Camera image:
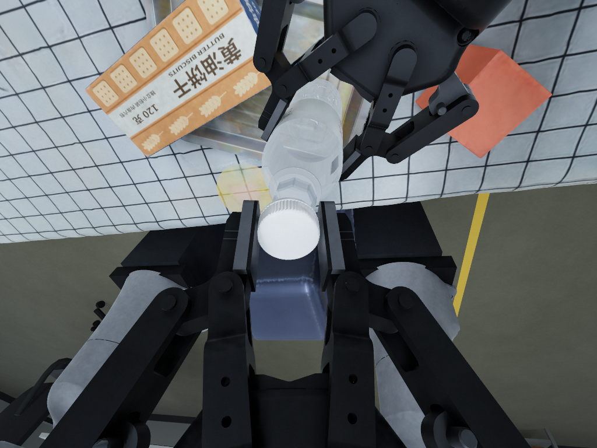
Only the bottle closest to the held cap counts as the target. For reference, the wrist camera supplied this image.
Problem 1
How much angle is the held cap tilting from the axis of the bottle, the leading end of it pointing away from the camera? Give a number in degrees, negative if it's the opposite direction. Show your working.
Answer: If it were straight, the held cap would be seen about 39° from end-on
It's seen about 34° from end-on
Its rear end leans 39 - 34 = 5° toward the camera, so its leading end points away from the camera
=> 5

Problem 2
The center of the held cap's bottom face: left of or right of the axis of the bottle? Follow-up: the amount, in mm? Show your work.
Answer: Leading end at [288, 222], bottle at [293, 204]
Gap along the axis ≈ 15.9 mm
Pushed straight on, it lands at [293, 205]
Its miss has a component of 0.2 px left
Scale that way ≈ 1.83 px/mm
Offset = 0.2 / 1.83 = 0.1 mm
=> left, 0.1 mm

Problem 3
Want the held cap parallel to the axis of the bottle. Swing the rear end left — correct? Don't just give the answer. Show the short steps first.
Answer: Leading end at [288, 222]
10 mm back along its center line: [288, 234]
If it were straight, that would be at [285, 235]
The difference has a component of 2.9 px right
At about 2.13 px/mm, that's 2.9 / 2.13 = 1.4 mm
Its rear end leans asin(1.4 / 10) = 8° that way, so its leading end points left
=> yes
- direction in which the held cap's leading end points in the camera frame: [-0.03, -0.56, 0.83]
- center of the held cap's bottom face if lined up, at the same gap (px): [289, 221]
